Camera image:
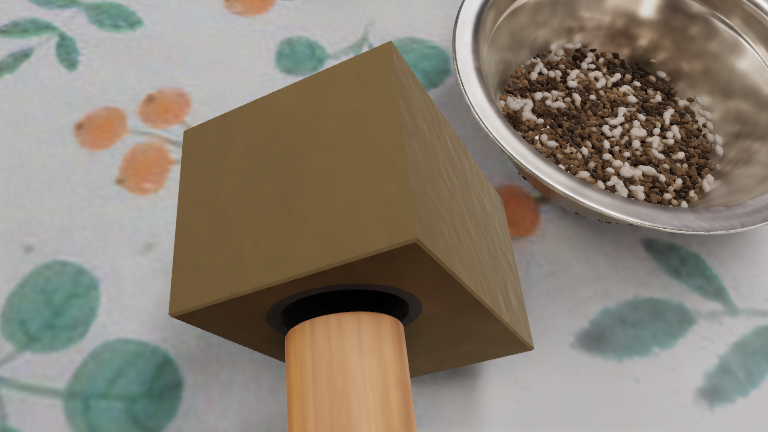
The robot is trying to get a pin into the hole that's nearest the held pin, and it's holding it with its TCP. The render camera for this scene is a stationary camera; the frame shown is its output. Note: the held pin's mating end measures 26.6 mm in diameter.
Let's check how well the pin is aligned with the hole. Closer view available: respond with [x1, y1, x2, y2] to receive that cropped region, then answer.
[180, 172, 440, 432]
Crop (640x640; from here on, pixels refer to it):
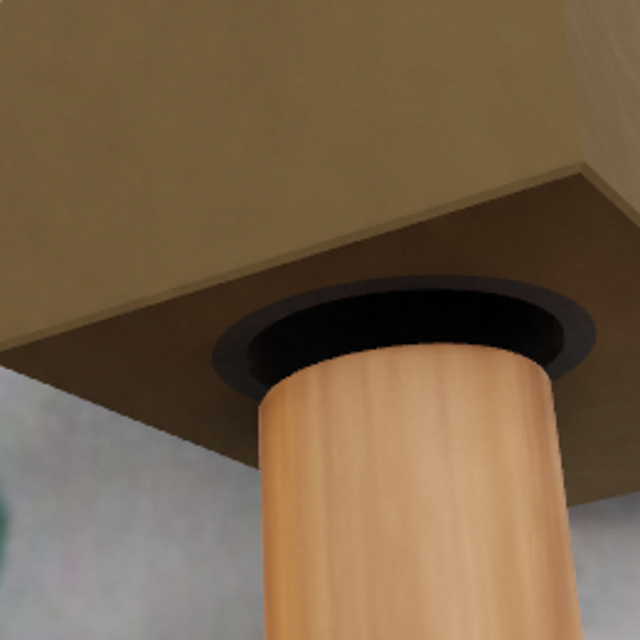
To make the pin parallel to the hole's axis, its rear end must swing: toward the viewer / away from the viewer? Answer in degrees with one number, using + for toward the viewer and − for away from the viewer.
2
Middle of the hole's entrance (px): (406, 354)
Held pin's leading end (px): (405, 390)
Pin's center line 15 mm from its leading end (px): (419, 558)
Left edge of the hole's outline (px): (244, 366)
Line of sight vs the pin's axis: 72°
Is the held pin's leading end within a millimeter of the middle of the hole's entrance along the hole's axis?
No
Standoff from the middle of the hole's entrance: 3 mm
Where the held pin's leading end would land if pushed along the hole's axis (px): (403, 355)
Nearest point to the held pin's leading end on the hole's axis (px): (408, 389)
